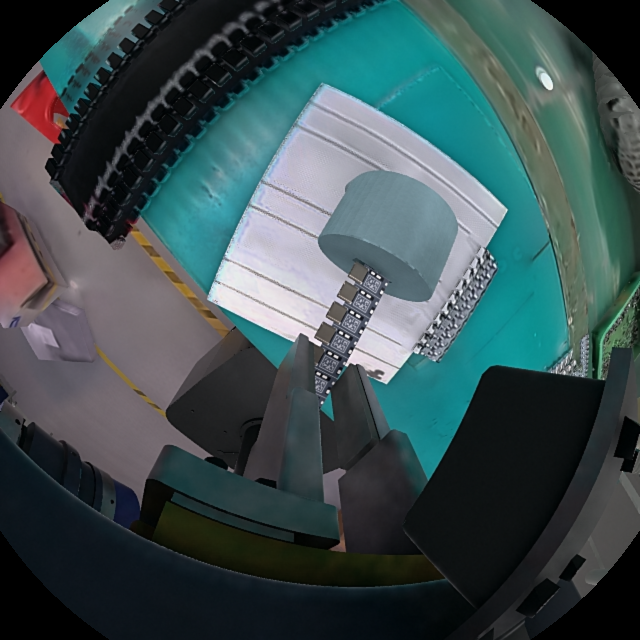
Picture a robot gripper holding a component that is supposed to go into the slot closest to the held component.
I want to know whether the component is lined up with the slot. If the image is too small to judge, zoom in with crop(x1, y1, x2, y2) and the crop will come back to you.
crop(290, 220, 470, 400)
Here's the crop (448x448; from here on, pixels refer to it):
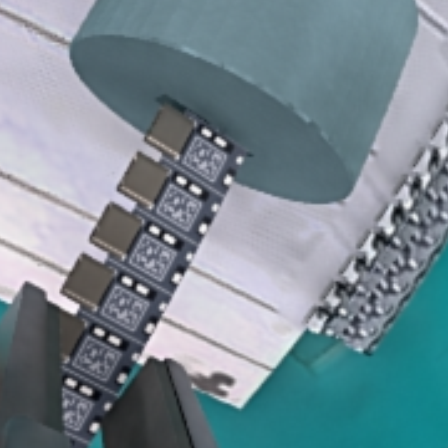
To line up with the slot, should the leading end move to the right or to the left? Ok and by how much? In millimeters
Left, 0.1 mm
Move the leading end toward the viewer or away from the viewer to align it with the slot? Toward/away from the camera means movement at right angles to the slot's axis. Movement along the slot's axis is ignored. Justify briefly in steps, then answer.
Leading end at [208, 124], slot at [206, 127]
Gap along the axis ≈ 1.6 mm
Pushed straight in, it lands at [212, 118]
Its miss has a component of 10.5 px toward the viewer
Scale that way ≈ 1.53 px/mm
Offset = 10.5 / 1.53 = 6.9 mm
Final answer: Away
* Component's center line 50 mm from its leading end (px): [88, 354]
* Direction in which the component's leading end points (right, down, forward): [0.47, -0.88, 0.06]
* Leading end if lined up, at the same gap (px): [203, 133]
